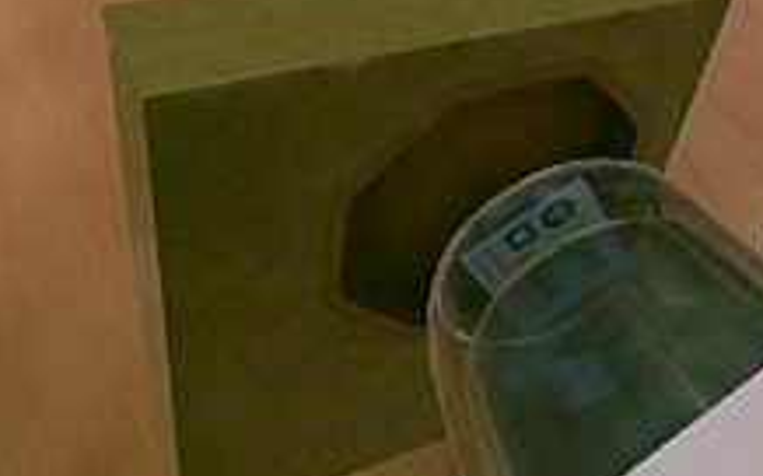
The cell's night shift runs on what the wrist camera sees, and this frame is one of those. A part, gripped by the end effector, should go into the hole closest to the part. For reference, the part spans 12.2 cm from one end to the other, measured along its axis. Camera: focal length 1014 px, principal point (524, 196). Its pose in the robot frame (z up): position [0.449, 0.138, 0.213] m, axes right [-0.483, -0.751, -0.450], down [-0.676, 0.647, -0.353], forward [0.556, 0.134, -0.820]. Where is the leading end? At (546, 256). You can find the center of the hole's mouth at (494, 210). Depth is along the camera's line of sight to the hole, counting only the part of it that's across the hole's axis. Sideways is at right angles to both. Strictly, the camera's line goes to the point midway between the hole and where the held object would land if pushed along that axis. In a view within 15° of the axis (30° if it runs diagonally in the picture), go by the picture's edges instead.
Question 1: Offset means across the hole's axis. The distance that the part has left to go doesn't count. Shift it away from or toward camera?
Toward
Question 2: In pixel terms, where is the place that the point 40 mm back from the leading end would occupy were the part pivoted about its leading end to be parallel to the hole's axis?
(667, 429)
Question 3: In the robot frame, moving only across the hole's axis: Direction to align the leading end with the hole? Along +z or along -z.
+z
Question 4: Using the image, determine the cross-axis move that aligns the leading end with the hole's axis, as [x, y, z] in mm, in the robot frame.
[0.0, 0.0, 16.1]
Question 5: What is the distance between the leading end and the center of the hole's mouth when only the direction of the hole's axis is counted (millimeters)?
4 mm
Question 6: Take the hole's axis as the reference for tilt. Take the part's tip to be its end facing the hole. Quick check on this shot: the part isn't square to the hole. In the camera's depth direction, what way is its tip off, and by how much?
Away from the camera, 5°
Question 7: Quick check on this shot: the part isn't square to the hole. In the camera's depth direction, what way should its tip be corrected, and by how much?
Toward the camera, 5°
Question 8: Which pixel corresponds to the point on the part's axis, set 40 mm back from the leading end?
(659, 425)
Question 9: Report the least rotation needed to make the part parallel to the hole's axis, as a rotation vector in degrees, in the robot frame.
[0, -5, 0]
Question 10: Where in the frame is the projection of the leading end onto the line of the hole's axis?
(506, 227)
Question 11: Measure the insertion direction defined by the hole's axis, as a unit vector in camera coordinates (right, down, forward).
[-0.48, -0.68, 0.56]
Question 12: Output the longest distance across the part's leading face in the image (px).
258 px
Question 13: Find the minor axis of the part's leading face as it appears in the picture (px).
149 px
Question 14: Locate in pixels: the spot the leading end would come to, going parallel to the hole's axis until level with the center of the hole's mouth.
(535, 239)
